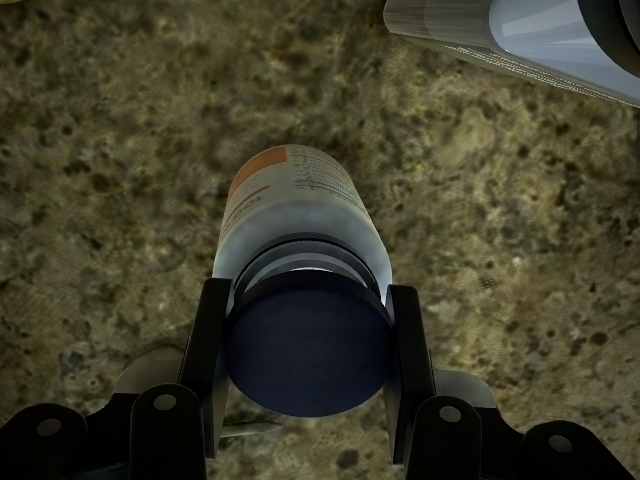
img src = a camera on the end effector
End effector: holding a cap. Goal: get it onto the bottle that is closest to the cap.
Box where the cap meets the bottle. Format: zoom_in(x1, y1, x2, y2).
zoom_in(180, 200, 420, 440)
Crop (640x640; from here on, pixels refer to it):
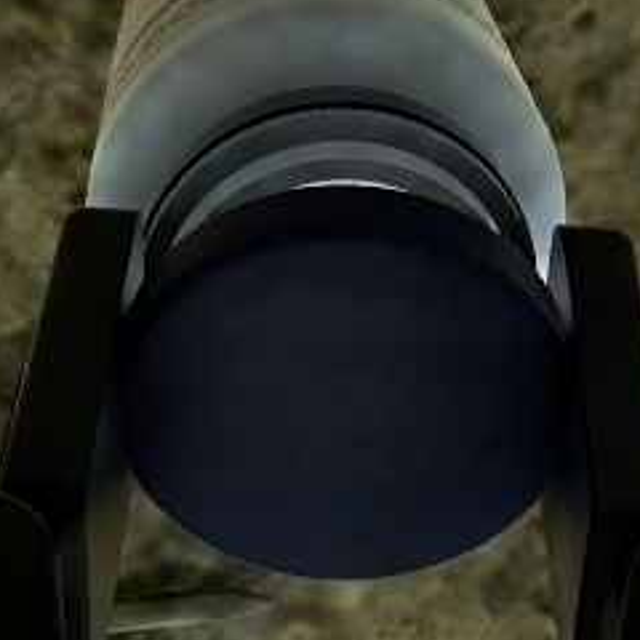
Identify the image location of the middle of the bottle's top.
(340, 328)
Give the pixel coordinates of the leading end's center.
(344, 370)
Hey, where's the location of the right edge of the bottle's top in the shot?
(521, 303)
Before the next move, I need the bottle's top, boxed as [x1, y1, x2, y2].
[158, 158, 520, 487]
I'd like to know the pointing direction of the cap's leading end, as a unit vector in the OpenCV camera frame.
[0.00, -0.52, 0.86]
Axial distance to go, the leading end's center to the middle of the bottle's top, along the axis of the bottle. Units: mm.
9.4 mm
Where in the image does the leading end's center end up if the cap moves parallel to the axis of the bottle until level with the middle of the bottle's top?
(338, 322)
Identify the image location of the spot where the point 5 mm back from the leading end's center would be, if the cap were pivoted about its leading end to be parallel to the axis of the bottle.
(348, 398)
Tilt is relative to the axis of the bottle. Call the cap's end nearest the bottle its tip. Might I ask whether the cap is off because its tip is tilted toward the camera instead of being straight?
Yes
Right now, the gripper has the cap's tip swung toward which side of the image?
Right
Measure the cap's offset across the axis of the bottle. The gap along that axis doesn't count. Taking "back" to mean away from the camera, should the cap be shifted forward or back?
back
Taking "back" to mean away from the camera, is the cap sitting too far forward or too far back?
too far forward
